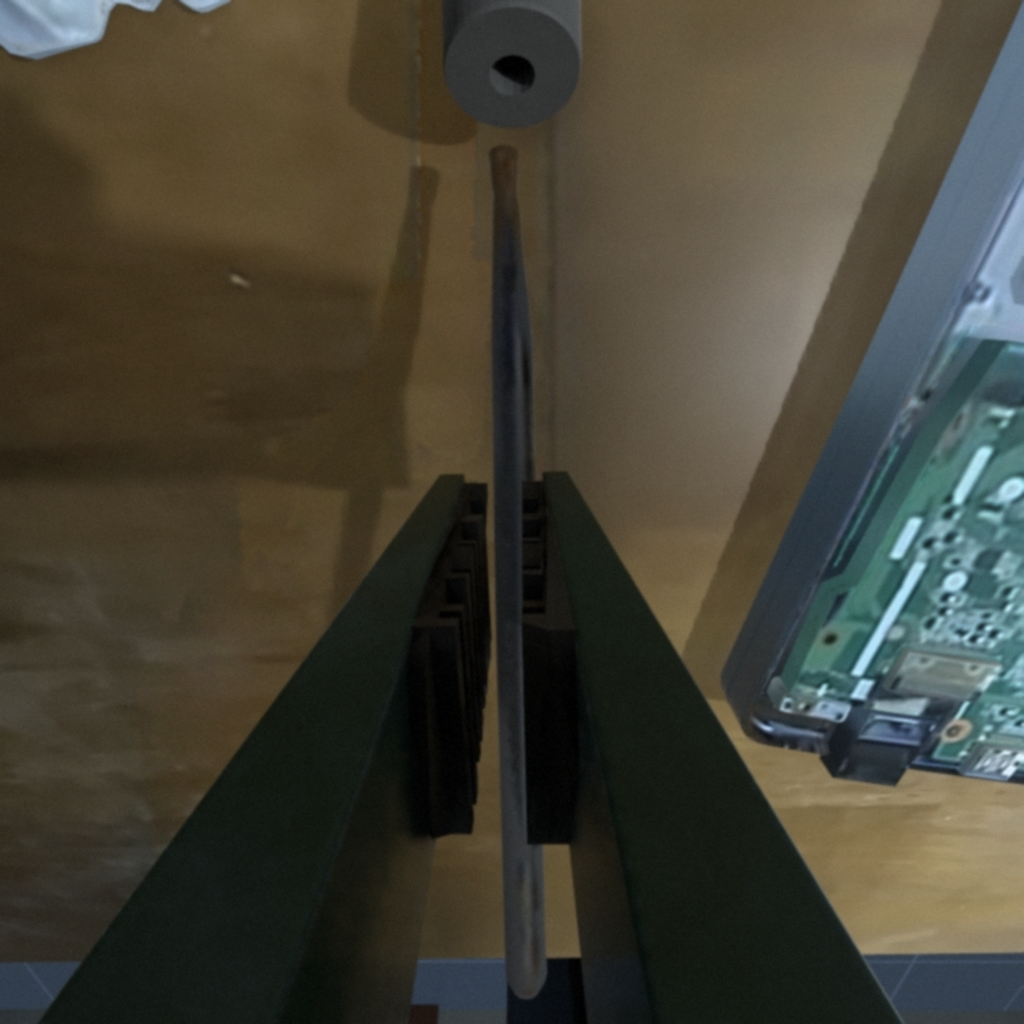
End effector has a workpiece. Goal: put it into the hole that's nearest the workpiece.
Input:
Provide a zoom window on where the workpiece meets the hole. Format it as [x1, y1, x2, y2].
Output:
[270, 0, 660, 390]
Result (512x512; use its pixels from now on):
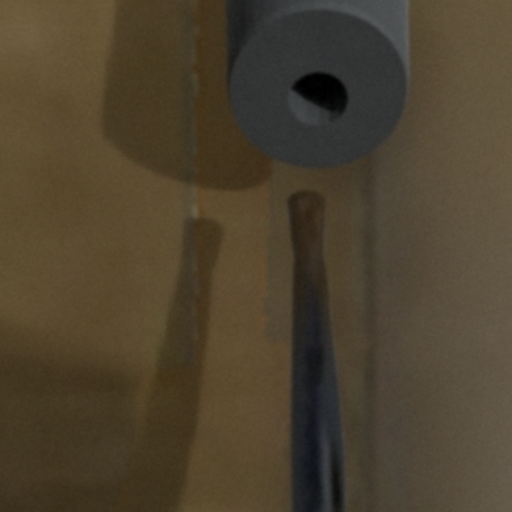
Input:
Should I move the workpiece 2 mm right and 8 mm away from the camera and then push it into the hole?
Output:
No. That move goes the wrong way. Move the workpiece 2 mm right and 8 mm toward the camera. Then slide it straight in.
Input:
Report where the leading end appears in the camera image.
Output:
[306, 204]
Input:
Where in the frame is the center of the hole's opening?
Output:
[318, 99]
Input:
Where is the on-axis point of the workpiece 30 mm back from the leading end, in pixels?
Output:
[312, 440]
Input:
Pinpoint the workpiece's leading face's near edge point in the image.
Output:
[305, 189]
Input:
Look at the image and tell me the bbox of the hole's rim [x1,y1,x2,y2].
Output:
[288, 72, 347, 125]
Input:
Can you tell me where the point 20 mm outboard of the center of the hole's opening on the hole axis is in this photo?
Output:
[321, 274]
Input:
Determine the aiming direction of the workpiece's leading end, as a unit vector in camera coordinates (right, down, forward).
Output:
[-0.03, -1.00, -0.02]
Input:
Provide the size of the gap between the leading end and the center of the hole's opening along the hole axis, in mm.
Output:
6 mm
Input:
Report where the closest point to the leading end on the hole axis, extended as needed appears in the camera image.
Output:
[319, 155]
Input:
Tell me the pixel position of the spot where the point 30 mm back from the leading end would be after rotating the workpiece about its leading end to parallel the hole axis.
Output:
[310, 440]
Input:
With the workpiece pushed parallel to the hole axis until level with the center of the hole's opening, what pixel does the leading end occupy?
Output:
[305, 154]
